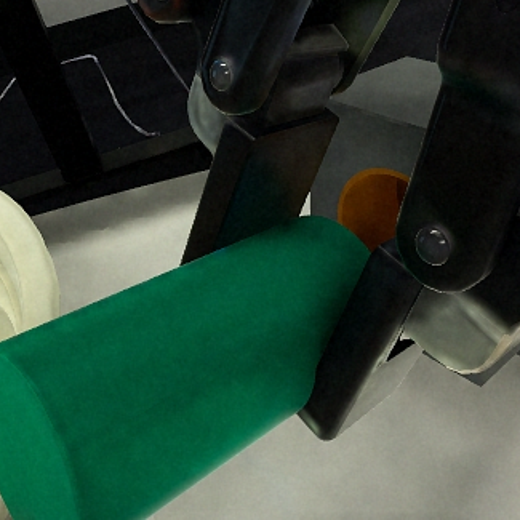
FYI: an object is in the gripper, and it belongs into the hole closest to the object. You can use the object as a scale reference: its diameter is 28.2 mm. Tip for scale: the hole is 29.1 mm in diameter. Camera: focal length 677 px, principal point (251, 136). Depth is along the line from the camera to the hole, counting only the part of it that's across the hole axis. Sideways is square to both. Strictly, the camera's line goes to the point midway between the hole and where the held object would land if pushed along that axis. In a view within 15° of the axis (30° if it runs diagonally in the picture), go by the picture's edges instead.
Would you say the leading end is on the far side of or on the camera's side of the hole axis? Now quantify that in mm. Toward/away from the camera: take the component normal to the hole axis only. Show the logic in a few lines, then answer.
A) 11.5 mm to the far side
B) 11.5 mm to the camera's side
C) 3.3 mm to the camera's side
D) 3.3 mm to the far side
Leading end at (327, 289), hole at (395, 240)
Gap along the axis ≈ 23.9 mm
Pushed straight in, it lands at (407, 238)
Its miss has a component of 11.2 px towards the camera
Scale that way ≈ 3.4 px/mm
Offset = 11.2 / 3.4 = 3.3 mm
Answer: C
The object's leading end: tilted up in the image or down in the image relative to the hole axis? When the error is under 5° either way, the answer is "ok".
ok
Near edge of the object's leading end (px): (376, 258)
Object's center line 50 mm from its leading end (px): (87, 422)
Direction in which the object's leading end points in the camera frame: [0.71, -0.20, 0.67]
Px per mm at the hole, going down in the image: 5.0
